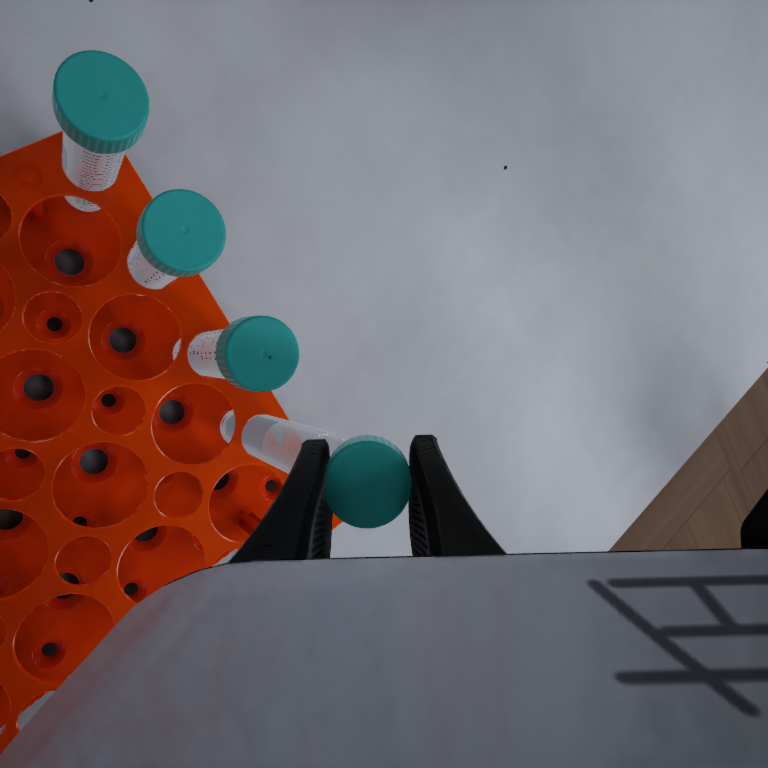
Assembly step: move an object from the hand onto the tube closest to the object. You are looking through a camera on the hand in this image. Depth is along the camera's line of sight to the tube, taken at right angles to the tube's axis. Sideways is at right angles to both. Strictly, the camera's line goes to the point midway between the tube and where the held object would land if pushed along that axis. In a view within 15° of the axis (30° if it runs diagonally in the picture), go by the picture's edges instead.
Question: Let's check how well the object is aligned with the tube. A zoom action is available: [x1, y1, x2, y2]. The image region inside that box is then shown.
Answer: [270, 370, 440, 540]
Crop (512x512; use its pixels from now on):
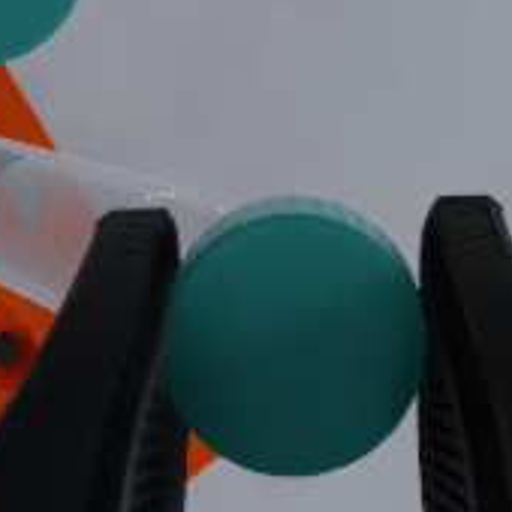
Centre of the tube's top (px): [168, 271]
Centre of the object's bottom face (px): [293, 322]
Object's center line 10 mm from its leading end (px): [293, 345]
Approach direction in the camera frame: [-0.47, -0.05, 0.88]
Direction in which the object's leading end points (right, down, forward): [-0.02, -0.03, 1.00]
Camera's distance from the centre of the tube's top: 17.9 cm
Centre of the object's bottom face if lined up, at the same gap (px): [295, 322]
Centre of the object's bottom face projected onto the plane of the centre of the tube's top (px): [167, 271]
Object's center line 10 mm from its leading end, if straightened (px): [350, 345]
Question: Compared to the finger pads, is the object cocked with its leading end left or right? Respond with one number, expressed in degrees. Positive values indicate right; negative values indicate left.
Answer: -1
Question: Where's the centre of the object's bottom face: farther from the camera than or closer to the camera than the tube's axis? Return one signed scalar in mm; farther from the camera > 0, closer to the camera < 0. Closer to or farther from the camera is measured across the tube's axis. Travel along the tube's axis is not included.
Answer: -0.1
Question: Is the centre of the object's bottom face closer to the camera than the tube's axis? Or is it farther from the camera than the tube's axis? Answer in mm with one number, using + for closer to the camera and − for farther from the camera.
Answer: 0.1
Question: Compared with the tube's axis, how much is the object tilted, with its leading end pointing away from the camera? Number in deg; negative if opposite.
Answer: 25
